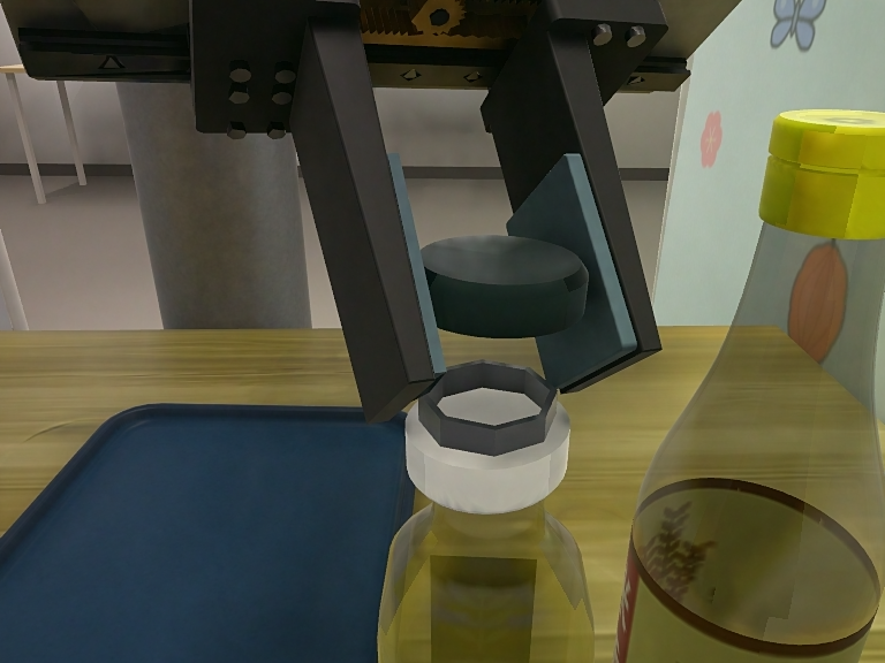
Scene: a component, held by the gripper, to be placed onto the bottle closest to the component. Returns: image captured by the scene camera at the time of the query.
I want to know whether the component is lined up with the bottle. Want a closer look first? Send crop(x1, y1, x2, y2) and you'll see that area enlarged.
crop(380, 200, 700, 520)
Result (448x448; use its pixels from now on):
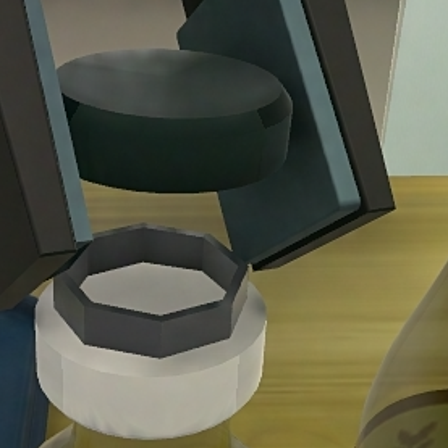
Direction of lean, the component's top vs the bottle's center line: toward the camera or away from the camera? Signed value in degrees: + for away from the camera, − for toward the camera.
1
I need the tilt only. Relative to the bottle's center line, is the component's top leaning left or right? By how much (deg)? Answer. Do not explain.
Right, 3 degrees
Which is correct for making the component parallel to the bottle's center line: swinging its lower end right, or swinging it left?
Right
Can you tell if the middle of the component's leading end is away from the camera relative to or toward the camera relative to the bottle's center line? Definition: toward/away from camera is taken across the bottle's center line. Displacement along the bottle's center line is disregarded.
Toward
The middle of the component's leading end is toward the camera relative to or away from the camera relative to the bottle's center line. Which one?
Toward
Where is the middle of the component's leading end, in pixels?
(160, 146)
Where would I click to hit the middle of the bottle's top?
(151, 267)
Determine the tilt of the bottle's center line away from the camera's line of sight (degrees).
60 degrees
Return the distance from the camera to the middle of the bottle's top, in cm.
13.4 cm
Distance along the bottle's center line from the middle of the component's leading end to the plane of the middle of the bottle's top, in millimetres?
19.0 mm
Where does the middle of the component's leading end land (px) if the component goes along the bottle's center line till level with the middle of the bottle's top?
(156, 274)
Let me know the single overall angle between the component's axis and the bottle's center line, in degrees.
3 degrees
